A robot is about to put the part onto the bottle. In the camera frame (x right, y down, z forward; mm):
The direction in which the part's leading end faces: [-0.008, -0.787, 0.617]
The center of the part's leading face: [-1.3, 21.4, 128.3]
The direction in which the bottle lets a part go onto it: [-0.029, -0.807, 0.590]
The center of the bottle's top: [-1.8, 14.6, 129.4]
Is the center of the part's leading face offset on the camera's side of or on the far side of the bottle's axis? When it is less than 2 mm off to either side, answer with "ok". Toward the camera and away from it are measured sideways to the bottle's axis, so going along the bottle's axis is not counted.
Far side
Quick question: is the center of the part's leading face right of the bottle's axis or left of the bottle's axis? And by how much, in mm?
0.3 mm right
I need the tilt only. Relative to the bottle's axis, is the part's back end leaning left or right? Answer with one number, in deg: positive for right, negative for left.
-1
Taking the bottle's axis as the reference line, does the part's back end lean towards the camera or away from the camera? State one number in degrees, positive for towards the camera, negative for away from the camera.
2
